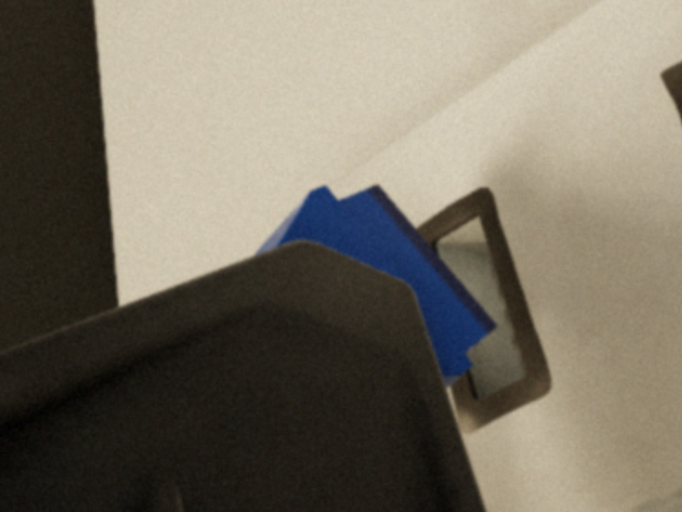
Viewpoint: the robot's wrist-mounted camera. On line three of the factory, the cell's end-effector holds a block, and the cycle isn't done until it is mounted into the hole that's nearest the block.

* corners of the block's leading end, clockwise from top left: (378, 183), (498, 326), (456, 363), (341, 222)
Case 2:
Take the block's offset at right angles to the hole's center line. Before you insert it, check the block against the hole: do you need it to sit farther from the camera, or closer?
Farther
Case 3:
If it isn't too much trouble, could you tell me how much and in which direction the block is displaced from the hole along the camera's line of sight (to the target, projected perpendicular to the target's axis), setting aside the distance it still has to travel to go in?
2 mm toward the camera
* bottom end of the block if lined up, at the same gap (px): (399, 286)
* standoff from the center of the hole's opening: 13 mm
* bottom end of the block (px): (416, 272)
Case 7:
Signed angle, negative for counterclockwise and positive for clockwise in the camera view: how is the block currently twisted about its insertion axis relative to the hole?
-11.3°
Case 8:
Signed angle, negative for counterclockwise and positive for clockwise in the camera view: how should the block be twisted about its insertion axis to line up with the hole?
11.3°
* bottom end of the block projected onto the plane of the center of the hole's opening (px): (493, 291)
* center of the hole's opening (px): (475, 304)
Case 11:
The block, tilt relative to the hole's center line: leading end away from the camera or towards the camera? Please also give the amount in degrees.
16.1° away
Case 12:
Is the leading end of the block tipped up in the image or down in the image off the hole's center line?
up
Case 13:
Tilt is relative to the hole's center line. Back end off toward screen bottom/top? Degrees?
Toward screen bottom, 23.0°
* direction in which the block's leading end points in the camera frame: [0.51, -0.13, 0.85]
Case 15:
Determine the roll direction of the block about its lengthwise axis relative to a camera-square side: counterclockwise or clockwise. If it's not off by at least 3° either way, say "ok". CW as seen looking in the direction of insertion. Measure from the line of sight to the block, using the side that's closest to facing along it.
counterclockwise
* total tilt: 27.8°
